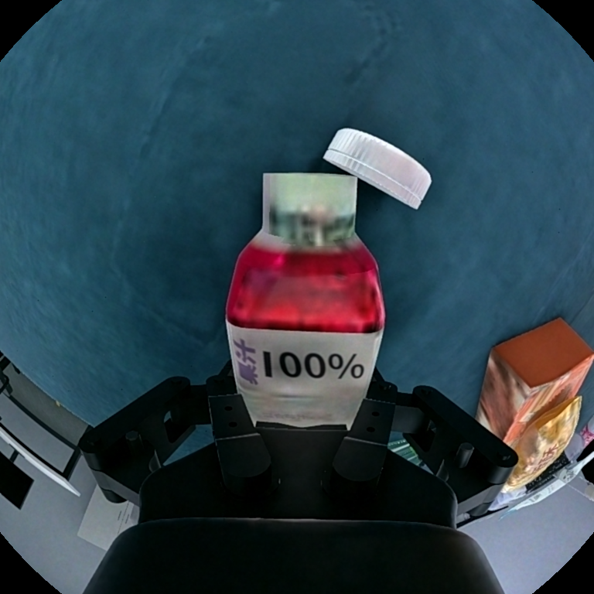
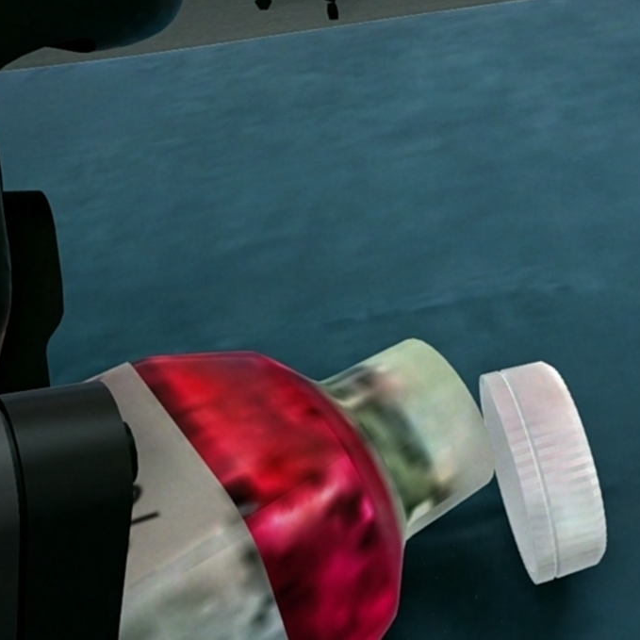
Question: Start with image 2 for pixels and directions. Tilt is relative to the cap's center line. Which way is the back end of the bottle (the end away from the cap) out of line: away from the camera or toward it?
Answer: Toward it
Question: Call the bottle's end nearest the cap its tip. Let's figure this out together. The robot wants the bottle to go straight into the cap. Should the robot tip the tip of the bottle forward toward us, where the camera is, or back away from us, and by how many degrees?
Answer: Forward toward us, 18 degrees.
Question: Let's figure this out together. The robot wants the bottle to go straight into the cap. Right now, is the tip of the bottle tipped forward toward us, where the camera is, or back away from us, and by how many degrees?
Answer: Back away from us, 18 degrees.
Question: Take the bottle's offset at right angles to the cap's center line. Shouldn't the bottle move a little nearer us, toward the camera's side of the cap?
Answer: Yes
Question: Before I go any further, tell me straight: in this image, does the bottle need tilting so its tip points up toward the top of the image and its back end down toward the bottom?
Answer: No
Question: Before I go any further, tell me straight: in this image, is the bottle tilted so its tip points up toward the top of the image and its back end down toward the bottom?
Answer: Yes
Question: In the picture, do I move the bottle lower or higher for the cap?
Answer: Move it lower in the picture.
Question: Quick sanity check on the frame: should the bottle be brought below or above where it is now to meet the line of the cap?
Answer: Below
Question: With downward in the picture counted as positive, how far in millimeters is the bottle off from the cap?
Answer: -15 mm
